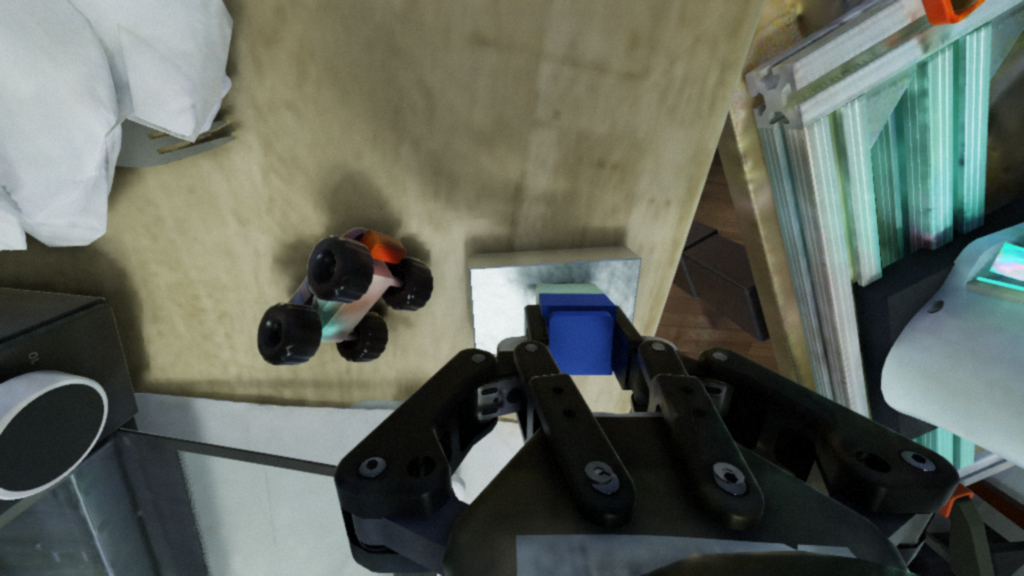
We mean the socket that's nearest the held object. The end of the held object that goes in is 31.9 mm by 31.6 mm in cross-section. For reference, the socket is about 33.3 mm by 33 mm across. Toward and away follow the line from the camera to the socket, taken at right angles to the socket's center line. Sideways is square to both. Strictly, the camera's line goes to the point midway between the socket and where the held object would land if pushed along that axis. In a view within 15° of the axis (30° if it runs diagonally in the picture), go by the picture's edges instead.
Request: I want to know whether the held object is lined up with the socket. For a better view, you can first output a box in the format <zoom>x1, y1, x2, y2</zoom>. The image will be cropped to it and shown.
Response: <zoom>470, 250, 670, 450</zoom>
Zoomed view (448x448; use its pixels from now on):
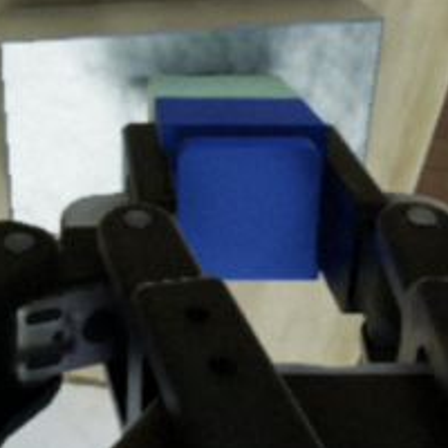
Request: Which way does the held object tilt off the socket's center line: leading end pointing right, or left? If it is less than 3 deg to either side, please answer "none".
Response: none
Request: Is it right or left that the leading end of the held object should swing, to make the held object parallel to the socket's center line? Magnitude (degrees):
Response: Left, 1.0 deg
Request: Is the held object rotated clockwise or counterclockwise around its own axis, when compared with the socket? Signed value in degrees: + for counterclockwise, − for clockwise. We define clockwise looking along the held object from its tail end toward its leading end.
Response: -1.7
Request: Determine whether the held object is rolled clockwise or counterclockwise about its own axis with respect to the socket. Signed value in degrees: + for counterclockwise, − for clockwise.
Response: -1.7
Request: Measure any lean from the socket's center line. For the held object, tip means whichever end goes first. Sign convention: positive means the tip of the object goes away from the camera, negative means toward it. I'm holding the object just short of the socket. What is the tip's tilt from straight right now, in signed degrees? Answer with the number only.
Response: 12.1
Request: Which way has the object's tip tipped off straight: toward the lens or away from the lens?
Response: Away from the lens, by 12.1°.
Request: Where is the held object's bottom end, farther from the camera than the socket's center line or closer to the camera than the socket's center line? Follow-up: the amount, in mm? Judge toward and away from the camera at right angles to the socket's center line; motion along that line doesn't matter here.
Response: 0 mm
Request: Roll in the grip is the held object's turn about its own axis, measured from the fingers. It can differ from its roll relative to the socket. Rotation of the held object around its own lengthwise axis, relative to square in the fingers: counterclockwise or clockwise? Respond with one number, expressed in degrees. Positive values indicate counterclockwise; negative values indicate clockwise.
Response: 0.3
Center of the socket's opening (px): (187, 134)
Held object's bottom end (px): (212, 139)
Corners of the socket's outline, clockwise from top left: (120, 77), (255, 68), (247, 187), (121, 197)
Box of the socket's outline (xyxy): [120, 68, 255, 197]
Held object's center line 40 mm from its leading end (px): (244, 202)
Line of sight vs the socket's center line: 30.5 deg
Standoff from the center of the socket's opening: 7 mm
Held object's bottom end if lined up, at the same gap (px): (194, 149)
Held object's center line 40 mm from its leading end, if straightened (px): (264, 234)
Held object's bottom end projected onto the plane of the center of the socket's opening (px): (205, 125)
